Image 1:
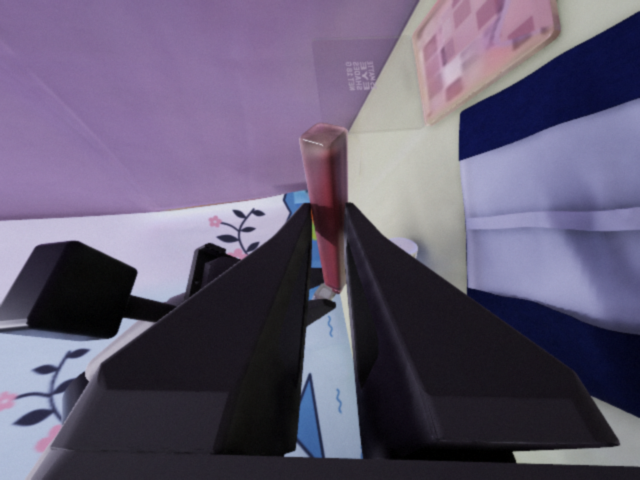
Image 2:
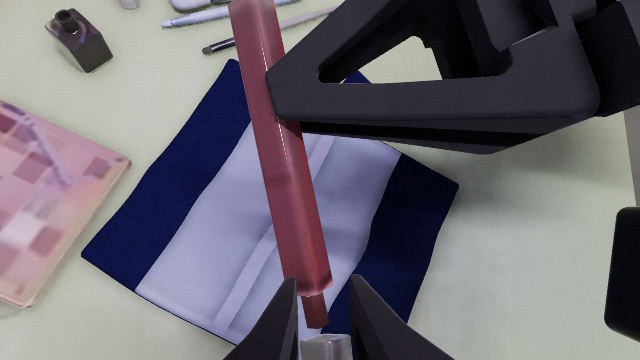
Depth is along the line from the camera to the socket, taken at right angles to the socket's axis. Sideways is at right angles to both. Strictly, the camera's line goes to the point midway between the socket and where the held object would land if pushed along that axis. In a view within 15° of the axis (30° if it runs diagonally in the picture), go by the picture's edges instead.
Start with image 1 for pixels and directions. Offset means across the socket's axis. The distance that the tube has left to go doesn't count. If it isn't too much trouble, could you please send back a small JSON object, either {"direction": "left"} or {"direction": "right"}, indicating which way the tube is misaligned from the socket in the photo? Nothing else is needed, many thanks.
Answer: {"direction": "right"}
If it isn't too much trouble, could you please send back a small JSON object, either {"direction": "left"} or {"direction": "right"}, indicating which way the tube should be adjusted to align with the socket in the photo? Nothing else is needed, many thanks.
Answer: {"direction": "left"}
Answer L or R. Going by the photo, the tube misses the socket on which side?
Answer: R
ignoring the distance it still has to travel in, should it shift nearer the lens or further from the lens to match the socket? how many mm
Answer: nearer the lens, 6 mm
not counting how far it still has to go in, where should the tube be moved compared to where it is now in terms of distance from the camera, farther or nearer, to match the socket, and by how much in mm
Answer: nearer, 6 mm
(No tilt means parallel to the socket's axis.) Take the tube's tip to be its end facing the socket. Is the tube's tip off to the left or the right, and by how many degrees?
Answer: The right, 16°
